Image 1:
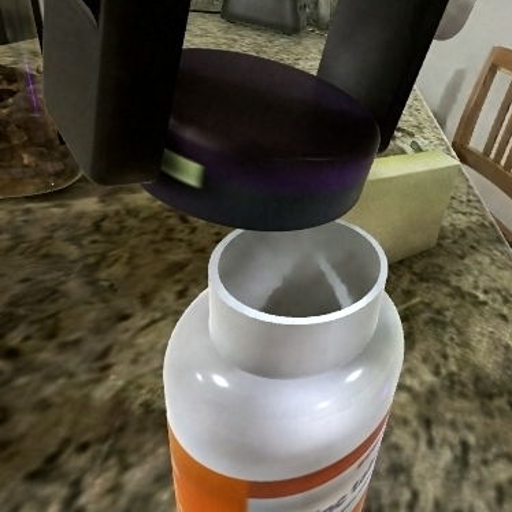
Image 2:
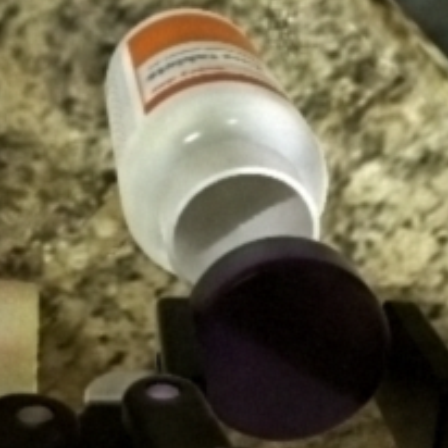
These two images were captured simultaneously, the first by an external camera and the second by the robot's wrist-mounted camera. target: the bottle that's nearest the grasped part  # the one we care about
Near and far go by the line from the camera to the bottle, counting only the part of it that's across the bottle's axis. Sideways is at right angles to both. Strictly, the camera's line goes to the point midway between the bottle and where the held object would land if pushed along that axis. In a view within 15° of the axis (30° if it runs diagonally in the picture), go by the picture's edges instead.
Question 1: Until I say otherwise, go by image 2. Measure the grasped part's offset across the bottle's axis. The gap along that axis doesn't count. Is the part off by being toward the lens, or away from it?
Away from the lens, 11.4 mm.

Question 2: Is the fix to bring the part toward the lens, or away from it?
Toward the lens, 11.4 mm.

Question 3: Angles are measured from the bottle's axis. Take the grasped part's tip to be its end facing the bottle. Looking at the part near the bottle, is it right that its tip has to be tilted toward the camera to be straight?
Yes

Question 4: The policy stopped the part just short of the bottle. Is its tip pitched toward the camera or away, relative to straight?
Its tip is pitched away from the camera.
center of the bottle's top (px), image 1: [305, 259]
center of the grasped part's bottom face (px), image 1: [258, 162]
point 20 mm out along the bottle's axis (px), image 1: [314, 172]
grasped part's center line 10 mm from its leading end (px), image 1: [269, 115]
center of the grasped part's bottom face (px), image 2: [277, 325]
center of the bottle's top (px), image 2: [243, 238]
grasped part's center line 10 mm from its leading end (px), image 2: [286, 347]
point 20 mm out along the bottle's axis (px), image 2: [263, 287]
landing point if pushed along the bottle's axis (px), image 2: [259, 278]
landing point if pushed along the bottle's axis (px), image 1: [255, 241]
